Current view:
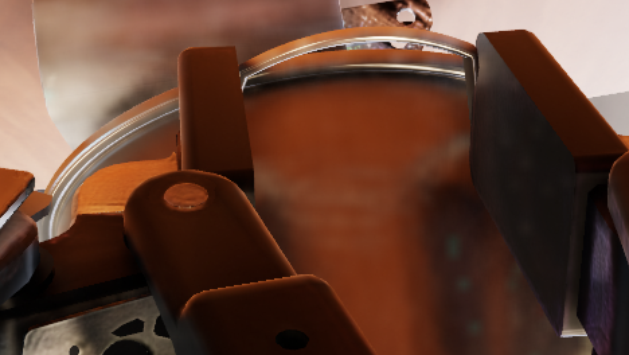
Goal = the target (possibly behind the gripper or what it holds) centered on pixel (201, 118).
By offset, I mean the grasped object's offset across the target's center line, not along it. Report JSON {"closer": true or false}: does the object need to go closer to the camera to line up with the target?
{"closer": true}

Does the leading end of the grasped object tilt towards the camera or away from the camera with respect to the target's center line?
Away

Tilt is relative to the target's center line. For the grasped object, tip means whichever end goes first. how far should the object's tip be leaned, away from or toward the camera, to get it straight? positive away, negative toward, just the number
-18.7°

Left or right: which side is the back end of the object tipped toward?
Left

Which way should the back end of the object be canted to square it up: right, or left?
It should be canted right.

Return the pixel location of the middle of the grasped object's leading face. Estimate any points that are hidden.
(316, 213)

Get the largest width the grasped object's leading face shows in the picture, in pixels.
574 px

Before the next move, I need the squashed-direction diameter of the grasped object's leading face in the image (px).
278 px

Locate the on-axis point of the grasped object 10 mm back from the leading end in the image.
(325, 266)

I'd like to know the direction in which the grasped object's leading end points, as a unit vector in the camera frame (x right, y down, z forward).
[-0.04, -0.80, 0.60]

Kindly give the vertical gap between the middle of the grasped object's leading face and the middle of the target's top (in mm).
16 mm

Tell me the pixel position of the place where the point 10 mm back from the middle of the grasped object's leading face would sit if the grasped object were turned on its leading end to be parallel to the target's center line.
(327, 271)

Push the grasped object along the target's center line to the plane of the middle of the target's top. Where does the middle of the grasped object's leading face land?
(300, 123)
